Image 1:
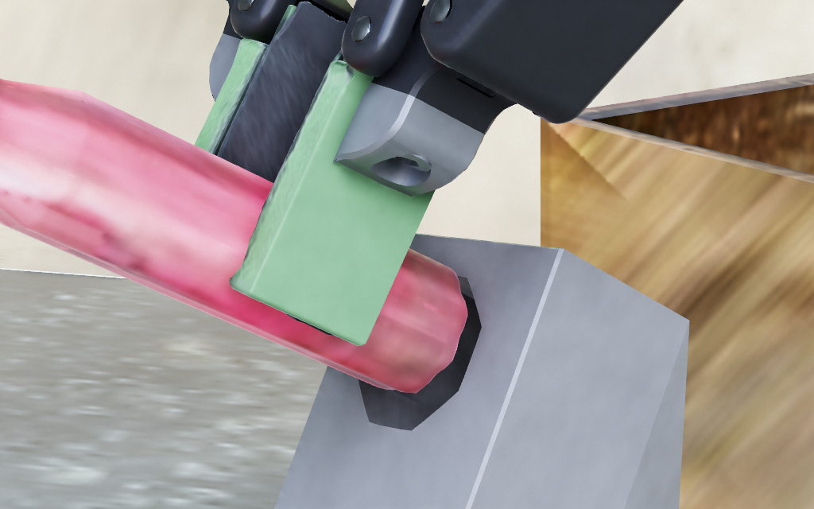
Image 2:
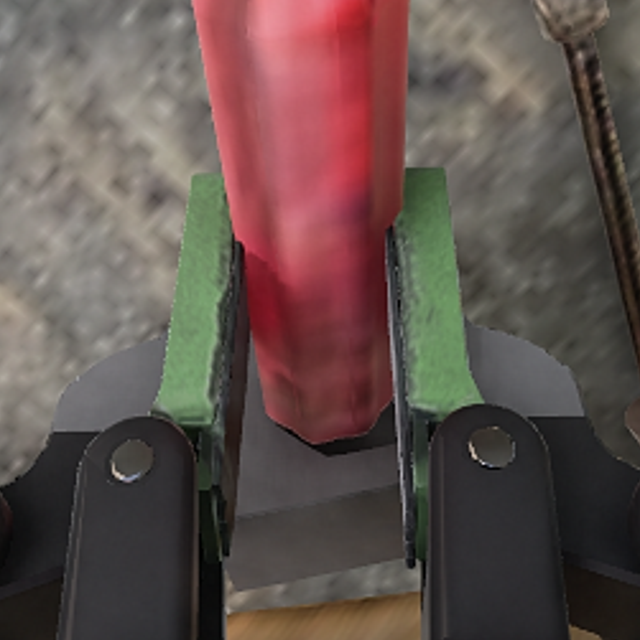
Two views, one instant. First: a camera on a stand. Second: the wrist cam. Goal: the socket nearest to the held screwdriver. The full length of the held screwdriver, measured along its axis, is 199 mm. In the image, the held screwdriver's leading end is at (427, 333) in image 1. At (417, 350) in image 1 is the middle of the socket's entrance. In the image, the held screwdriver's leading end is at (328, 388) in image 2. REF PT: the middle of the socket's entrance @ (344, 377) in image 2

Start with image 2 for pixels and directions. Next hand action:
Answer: Swing the held screwdriver's tail end 2° to the near side, pivoting on its leading end. Shift the held screwdriver 3.0 mm right and 2.9 mm to the far side. Then push it straight in.
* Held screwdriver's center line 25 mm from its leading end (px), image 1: (316, 283)
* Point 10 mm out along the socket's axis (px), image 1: (376, 328)
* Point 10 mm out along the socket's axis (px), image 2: (342, 347)
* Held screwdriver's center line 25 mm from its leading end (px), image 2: (320, 299)
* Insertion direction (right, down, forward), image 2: [0.08, 0.69, 0.72]
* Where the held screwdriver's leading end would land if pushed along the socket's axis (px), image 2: (329, 394)
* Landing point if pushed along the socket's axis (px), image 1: (435, 337)
